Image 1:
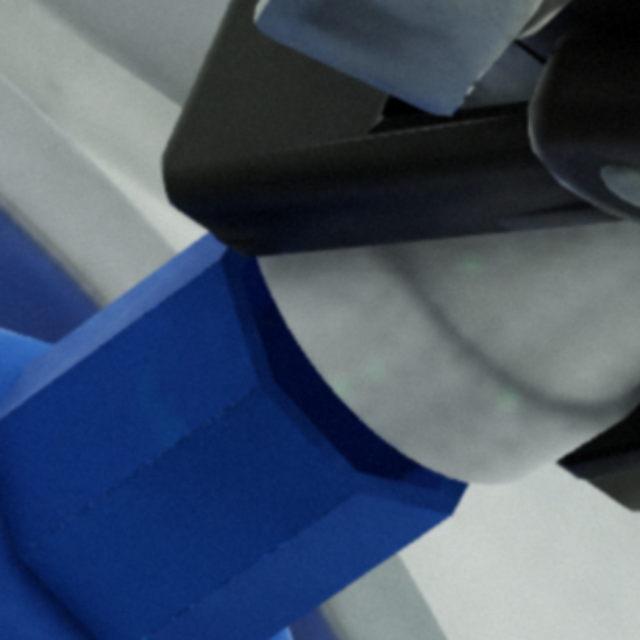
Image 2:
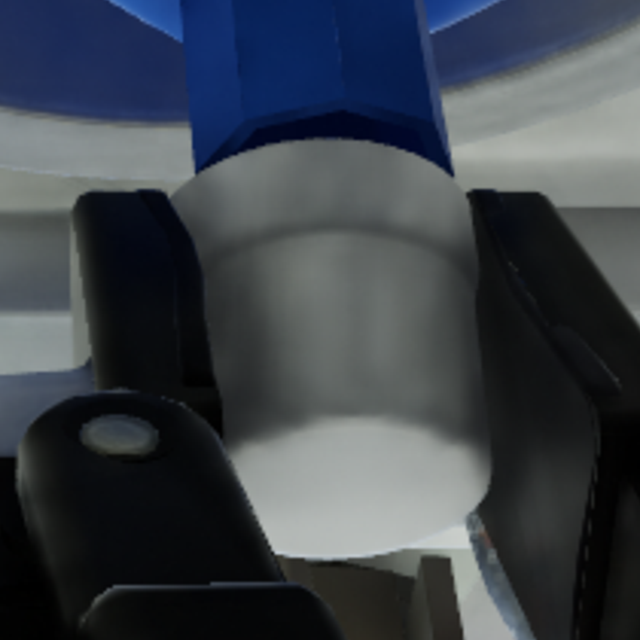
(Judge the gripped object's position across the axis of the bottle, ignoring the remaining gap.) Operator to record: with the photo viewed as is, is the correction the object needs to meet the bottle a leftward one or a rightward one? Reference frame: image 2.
Rightward
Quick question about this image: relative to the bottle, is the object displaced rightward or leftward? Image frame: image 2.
It's displaced leftward.
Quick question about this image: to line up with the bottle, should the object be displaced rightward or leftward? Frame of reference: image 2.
It should be displaced rightward.
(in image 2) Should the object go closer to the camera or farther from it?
Closer
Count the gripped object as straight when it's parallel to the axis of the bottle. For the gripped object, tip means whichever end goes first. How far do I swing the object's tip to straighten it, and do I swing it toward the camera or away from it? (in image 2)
2°, toward the camera
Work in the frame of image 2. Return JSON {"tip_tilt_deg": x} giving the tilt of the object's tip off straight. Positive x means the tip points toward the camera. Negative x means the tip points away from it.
{"tip_tilt_deg": -2}
